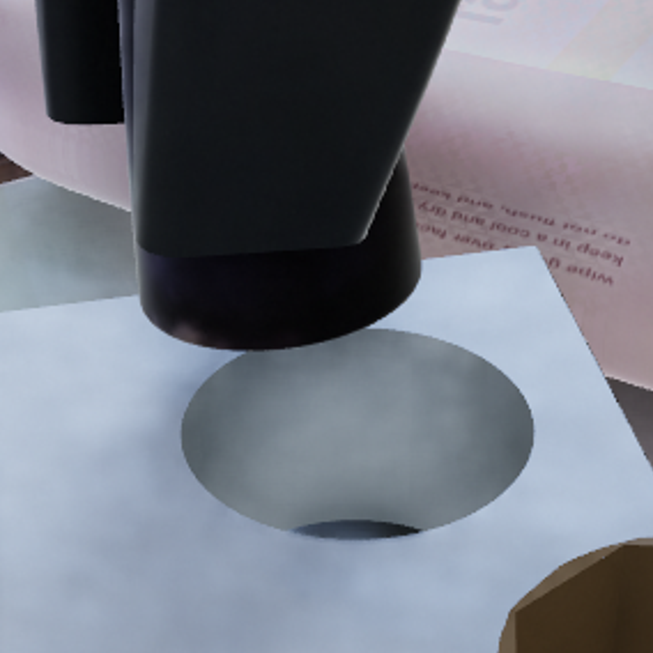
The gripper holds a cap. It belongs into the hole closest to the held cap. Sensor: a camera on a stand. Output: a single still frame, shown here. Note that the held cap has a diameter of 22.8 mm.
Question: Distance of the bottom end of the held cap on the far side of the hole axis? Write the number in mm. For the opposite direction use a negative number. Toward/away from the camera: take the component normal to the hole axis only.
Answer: 10

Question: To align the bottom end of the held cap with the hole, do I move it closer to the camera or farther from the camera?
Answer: closer

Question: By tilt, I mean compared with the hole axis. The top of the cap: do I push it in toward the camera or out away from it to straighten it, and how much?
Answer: In toward the camera, 6 degrees

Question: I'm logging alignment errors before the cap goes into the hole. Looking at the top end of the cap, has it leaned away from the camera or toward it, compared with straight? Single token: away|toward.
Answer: away

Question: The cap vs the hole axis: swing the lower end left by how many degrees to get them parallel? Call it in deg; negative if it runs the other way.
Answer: 4

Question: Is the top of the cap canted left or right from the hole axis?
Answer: left

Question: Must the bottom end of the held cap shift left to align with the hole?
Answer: no
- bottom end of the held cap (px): (279, 285)
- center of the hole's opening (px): (353, 425)
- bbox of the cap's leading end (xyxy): [140, 224, 422, 355]
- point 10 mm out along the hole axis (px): (352, 321)
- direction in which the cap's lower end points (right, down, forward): [0.20, 0.84, 0.50]

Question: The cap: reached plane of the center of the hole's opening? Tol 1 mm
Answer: no
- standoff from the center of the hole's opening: 7 mm
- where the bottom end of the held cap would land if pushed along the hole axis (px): (282, 357)
